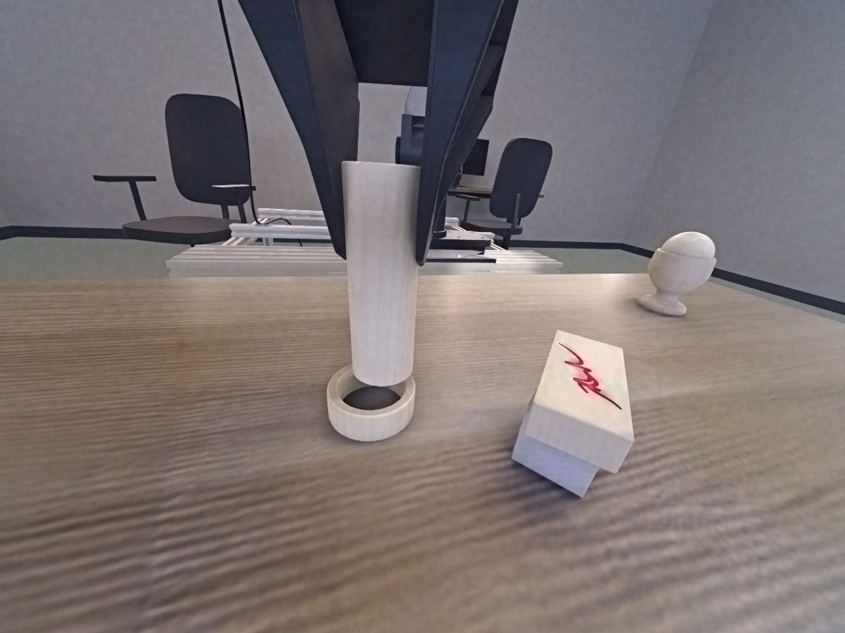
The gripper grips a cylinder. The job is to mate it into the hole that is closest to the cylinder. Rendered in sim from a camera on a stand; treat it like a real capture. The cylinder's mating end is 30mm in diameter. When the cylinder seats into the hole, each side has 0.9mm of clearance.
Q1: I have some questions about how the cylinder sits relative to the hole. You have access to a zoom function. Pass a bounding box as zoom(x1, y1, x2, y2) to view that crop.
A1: zoom(170, 110, 530, 470)
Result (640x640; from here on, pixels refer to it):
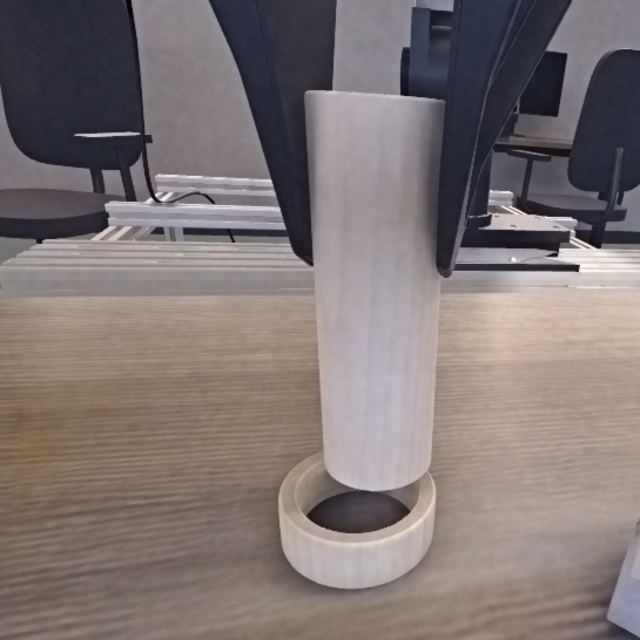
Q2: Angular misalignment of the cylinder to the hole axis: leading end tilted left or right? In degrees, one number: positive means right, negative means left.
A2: 1
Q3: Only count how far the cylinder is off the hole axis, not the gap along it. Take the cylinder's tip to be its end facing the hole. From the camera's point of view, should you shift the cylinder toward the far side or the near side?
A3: The near side
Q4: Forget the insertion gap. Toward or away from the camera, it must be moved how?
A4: Toward the camera
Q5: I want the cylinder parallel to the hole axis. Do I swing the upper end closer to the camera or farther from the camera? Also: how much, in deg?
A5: closer, 1°
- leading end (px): (378, 456)
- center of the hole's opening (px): (359, 487)
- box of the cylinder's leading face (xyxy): [324, 428, 430, 490]
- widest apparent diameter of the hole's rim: 125 px
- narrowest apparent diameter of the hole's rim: 79 px
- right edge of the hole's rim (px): (420, 486)
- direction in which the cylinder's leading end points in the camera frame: [-0.06, 0.90, 0.43]
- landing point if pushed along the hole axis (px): (378, 468)
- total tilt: 1°
